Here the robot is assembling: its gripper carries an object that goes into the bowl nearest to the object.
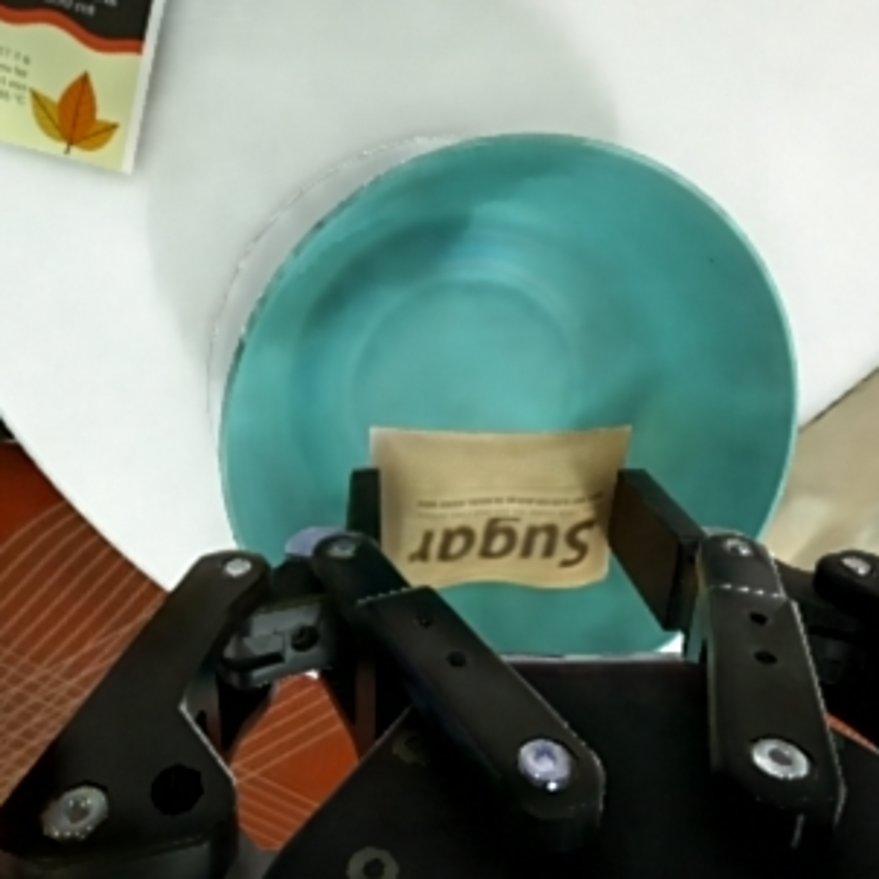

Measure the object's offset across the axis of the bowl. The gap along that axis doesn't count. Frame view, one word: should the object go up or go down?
up
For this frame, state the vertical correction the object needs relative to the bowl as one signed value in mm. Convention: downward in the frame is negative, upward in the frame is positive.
+8 mm
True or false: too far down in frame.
True
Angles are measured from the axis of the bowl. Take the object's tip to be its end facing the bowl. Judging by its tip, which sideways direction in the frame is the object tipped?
Right
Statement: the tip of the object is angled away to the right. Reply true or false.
true
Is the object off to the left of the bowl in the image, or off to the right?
It's off to the left.
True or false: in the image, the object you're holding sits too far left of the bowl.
True
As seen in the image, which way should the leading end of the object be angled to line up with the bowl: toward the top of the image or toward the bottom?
bottom
